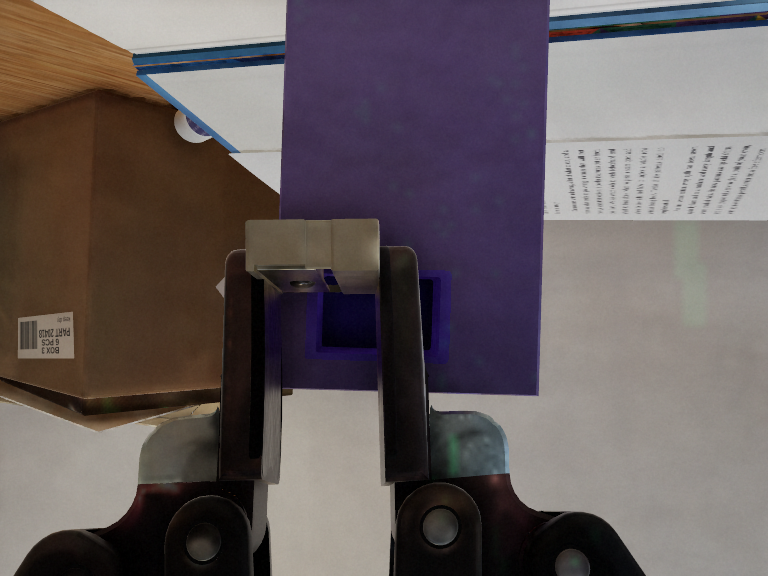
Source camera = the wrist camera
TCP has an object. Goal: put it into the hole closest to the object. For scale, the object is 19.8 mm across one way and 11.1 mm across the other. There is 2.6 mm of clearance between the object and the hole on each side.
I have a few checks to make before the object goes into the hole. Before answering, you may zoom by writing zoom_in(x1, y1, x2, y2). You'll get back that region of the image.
zoom_in(200, 70, 550, 420)
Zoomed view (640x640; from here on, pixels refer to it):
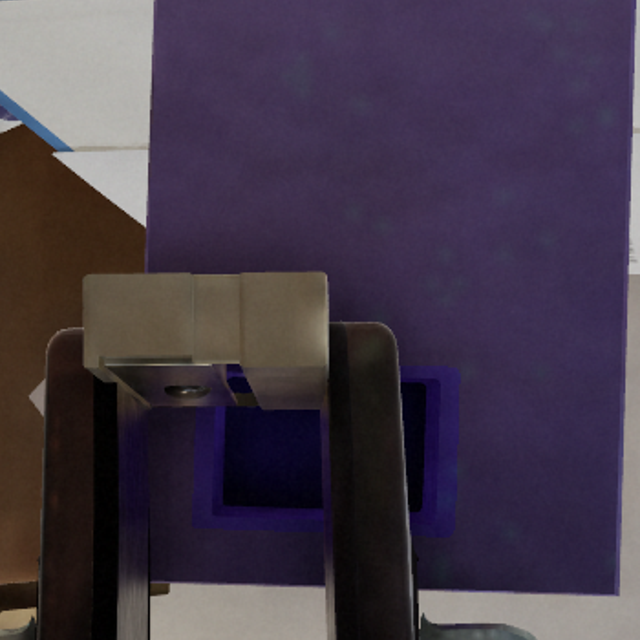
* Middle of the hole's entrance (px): (326, 448)
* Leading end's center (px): (233, 357)
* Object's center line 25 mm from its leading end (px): (209, 344)
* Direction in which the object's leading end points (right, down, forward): [0.00, 0.01, 1.00]
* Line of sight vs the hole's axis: 2°
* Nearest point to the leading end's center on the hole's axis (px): (327, 450)
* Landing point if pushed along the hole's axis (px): (239, 361)
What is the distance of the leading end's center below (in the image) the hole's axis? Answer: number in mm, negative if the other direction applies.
-10
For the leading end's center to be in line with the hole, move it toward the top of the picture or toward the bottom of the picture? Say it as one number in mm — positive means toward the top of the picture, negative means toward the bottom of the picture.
-10
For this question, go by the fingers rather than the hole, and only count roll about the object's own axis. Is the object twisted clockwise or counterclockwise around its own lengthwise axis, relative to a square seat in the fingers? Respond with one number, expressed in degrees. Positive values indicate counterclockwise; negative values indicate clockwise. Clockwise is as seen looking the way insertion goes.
-1
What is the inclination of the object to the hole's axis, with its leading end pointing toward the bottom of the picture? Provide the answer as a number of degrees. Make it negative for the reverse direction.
0
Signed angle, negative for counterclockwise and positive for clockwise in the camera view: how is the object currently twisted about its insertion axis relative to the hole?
-2°
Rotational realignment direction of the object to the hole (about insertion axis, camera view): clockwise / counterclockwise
clockwise
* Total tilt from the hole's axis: 1°
